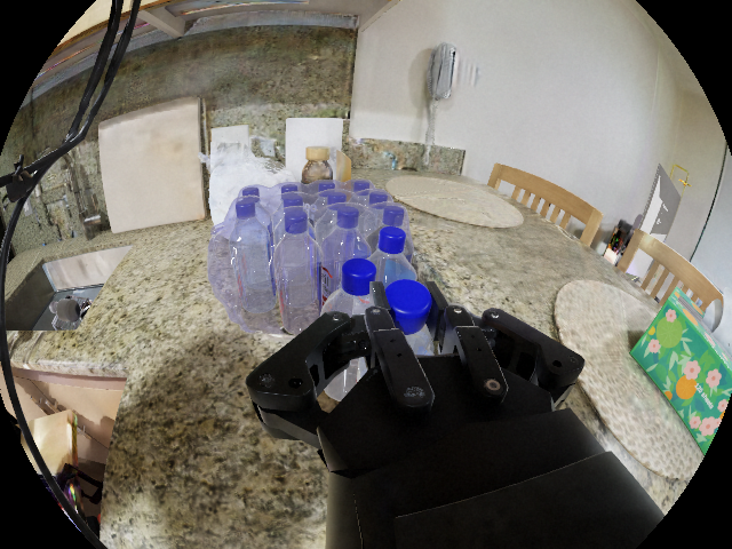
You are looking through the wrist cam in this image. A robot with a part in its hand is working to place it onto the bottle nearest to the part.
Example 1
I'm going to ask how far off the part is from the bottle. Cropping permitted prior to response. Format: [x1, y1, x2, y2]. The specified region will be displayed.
[330, 240, 460, 370]
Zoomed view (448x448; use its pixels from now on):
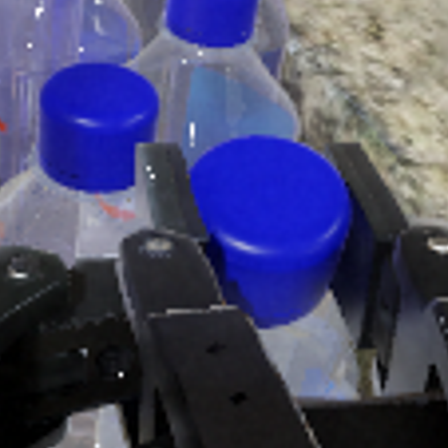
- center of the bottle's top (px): (300, 297)
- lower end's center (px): (253, 262)
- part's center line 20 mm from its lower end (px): (269, 190)
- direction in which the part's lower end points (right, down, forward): [-0.03, 0.71, 0.71]
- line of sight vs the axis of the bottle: 47°
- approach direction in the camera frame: [-0.09, 0.82, 0.56]
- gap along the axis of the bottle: 7 mm
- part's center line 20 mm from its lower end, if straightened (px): (273, 175)
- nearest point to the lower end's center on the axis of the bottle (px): (309, 269)
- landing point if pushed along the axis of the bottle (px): (246, 290)
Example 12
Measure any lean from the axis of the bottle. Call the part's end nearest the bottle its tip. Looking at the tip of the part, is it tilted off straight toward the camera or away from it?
Away
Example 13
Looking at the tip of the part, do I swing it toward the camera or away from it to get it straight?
Toward
